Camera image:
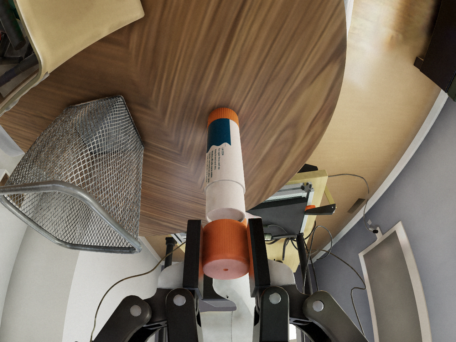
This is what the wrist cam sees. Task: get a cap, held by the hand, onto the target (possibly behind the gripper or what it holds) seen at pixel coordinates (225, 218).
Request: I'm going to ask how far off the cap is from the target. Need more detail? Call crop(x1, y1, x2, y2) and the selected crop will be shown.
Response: crop(170, 170, 270, 270)
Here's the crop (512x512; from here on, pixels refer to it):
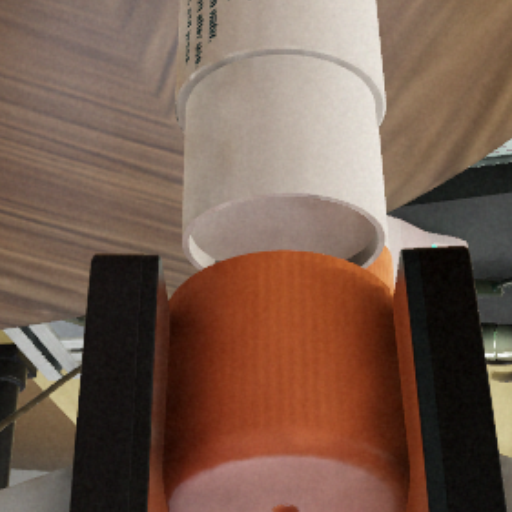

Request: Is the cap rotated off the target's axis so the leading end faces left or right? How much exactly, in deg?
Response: 0 degrees

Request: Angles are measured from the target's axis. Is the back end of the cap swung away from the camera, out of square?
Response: No

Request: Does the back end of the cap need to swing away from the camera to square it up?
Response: Yes

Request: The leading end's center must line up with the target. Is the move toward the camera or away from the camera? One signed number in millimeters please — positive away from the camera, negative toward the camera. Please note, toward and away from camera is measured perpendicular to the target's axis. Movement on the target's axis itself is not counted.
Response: -3

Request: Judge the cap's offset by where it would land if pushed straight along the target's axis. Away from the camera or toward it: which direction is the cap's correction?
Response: Toward the camera.
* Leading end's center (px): x=282, y=326
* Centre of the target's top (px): x=284, y=246
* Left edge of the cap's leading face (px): x=163, y=327
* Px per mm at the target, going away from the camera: 4.0
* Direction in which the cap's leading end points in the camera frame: [-0.02, -0.58, 0.81]
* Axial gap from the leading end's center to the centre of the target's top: 9 mm
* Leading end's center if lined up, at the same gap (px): x=285, y=315
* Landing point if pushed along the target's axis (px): x=281, y=258
